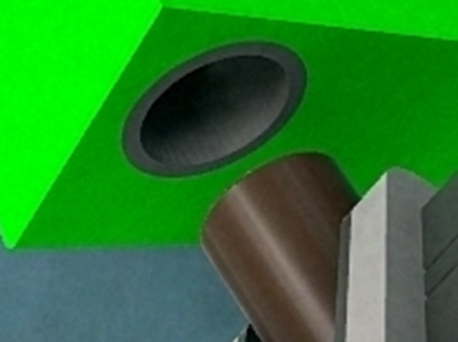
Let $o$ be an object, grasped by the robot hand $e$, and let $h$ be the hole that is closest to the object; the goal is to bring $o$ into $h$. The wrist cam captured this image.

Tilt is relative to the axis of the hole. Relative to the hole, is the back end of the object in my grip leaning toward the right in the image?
Yes
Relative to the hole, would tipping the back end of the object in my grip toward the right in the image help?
No
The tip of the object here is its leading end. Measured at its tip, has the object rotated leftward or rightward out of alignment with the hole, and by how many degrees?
Leftward, 4°
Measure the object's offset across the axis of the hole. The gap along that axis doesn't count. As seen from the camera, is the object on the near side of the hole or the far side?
near
